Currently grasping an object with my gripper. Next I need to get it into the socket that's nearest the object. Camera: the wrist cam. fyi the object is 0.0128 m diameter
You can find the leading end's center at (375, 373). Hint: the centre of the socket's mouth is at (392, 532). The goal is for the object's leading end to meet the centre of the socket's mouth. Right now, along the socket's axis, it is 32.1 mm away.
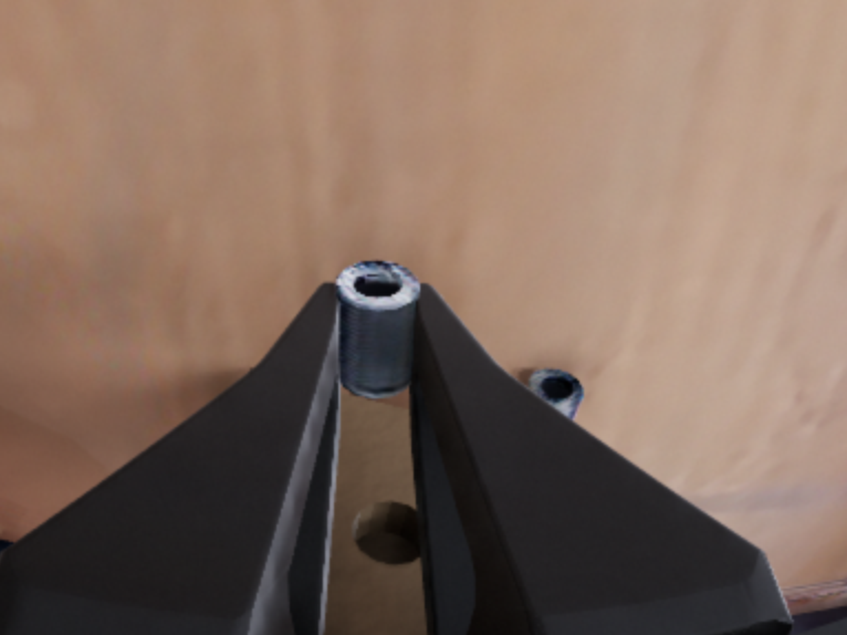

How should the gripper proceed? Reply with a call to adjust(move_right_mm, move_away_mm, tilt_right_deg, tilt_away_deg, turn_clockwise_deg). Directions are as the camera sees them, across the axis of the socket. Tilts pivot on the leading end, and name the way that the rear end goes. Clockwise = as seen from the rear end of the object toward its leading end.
adjust(8.6, -8.2, 6, 0, 0)
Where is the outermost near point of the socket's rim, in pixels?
(385, 564)
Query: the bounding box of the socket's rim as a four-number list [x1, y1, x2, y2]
[352, 501, 431, 565]
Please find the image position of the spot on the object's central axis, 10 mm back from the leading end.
(376, 326)
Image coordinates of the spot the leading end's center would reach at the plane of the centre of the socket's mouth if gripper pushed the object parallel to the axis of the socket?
(354, 489)
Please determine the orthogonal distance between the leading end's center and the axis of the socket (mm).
12 mm
